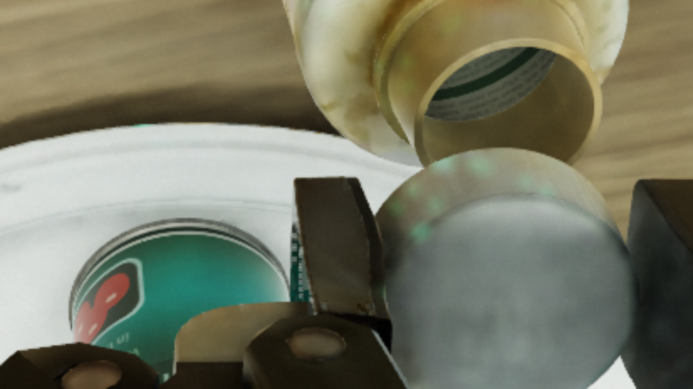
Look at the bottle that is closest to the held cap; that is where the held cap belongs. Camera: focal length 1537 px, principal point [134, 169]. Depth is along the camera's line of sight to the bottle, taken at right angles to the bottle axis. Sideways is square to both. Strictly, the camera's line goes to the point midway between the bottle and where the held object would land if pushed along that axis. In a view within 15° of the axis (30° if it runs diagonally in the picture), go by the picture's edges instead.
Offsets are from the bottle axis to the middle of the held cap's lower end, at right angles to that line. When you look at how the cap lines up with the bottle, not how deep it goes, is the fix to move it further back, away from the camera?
No

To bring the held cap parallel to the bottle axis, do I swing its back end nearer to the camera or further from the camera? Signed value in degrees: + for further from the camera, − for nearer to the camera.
10

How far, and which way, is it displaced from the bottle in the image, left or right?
8.4 mm left

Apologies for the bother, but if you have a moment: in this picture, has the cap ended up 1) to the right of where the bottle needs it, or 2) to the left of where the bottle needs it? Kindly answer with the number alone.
2

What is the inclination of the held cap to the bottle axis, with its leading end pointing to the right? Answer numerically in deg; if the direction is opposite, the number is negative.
0
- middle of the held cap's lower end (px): [486, 260]
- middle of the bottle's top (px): [508, 121]
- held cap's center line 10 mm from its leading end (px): [505, 307]
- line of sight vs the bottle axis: 37°
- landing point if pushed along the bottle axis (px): [448, 166]
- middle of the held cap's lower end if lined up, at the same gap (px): [553, 214]
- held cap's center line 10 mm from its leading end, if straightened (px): [511, 320]
